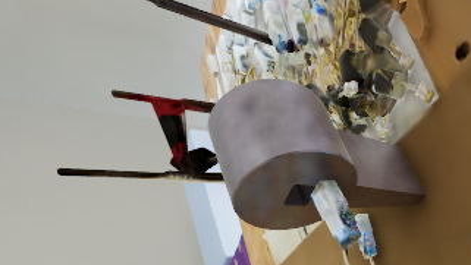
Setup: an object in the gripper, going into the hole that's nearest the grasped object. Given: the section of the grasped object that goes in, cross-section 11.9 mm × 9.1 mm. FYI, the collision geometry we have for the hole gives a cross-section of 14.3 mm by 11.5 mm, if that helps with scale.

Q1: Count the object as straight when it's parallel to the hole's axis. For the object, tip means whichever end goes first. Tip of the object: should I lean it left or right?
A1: Right.

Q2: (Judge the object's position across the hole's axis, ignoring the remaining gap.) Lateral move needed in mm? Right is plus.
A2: -10.0 mm
